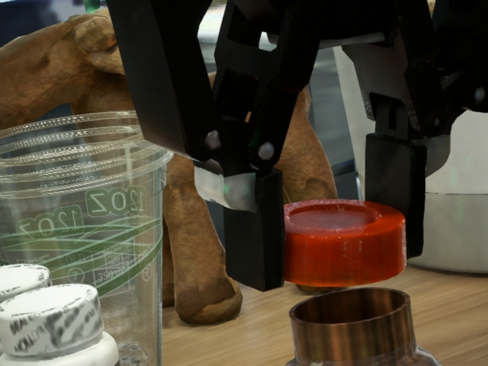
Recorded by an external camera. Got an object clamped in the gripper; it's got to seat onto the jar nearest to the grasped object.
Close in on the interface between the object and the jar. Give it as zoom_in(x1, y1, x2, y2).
zoom_in(228, 106, 488, 366)
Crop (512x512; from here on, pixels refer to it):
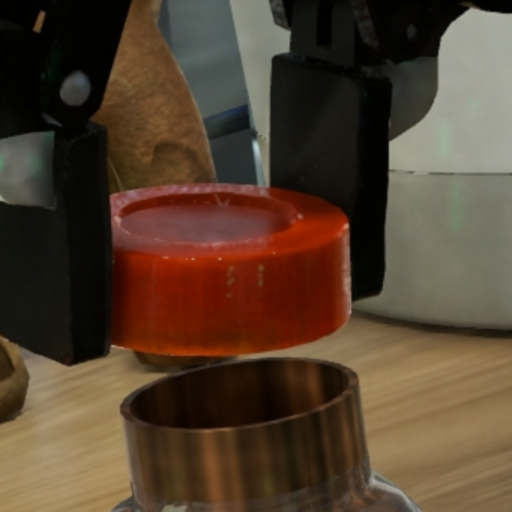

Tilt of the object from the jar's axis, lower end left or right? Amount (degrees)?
left, 6.9°

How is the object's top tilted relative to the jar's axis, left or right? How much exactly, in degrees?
right, 6.9°

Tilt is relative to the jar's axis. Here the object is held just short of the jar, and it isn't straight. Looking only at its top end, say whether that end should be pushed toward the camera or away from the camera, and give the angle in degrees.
Away from the camera, 2.2°

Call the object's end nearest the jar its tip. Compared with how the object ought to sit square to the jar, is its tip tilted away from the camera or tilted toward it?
Away from the camera

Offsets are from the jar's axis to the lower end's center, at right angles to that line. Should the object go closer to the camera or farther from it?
Closer

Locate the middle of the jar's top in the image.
[238, 393]

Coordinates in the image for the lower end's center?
[207, 313]

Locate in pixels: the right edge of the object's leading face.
[351, 310]

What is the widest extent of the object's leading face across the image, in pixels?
286 px

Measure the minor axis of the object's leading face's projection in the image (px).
84 px

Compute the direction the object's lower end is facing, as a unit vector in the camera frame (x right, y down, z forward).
[0.02, 0.97, 0.25]

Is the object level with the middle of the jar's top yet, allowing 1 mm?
no

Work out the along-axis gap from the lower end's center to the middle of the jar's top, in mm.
12.1 mm

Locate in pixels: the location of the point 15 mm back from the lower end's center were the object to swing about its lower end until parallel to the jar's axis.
[194, 219]

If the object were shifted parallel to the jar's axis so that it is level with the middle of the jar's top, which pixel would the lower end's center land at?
[218, 388]

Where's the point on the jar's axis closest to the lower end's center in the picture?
[228, 317]
